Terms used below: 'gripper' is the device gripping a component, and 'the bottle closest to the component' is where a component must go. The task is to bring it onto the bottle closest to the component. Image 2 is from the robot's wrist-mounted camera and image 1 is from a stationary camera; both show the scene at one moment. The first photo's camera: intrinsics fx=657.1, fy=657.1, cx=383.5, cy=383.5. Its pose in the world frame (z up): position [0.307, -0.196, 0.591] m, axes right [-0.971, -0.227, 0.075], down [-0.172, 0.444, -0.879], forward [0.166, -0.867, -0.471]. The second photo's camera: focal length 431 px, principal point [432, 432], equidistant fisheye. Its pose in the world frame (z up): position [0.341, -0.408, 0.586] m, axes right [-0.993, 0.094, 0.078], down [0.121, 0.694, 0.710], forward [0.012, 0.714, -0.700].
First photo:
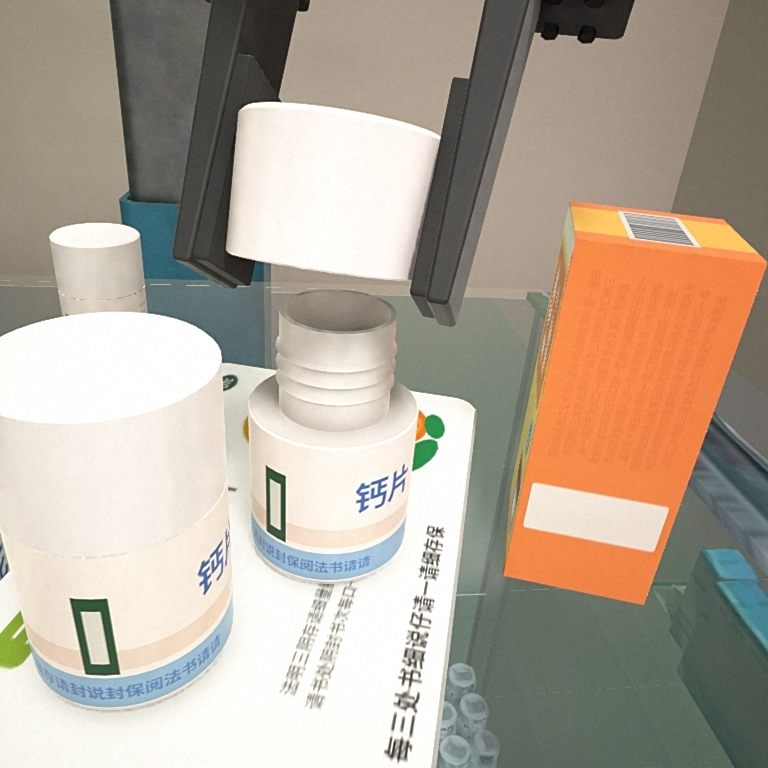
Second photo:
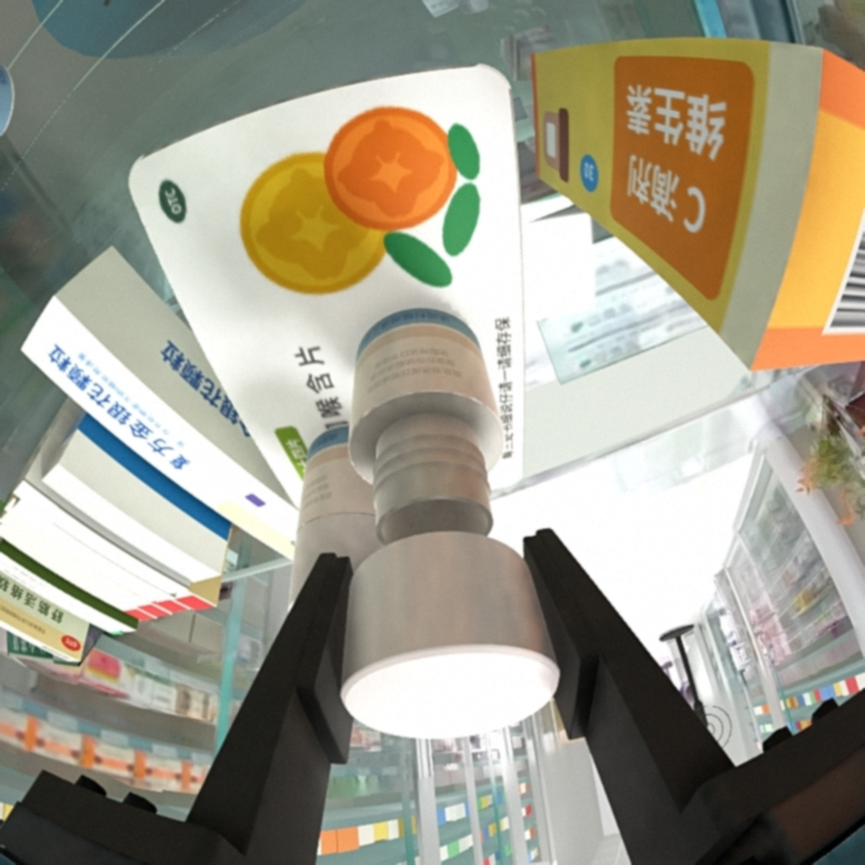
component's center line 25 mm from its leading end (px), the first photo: [344, 135]
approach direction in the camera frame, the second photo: [-0.08, -0.71, 0.70]
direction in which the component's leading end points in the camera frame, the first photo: [-0.15, 0.96, 0.22]

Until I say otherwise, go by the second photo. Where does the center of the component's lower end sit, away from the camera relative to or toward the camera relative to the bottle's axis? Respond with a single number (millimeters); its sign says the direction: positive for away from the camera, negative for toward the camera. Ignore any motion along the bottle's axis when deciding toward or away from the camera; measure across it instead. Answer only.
8

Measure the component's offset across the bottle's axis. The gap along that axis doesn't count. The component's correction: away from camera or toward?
Toward the camera.
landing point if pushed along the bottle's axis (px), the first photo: [325, 322]
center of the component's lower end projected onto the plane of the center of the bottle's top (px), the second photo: [436, 547]
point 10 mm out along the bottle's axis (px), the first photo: [340, 266]
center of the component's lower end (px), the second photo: [441, 596]
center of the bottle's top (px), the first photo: [338, 309]
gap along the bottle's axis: 13 mm
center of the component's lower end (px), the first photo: [328, 265]
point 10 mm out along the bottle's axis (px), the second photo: [438, 570]
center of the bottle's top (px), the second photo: [435, 530]

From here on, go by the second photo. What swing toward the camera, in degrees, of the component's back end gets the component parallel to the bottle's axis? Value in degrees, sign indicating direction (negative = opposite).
-16

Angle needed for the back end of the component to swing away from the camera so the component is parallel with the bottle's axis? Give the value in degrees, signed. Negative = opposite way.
16
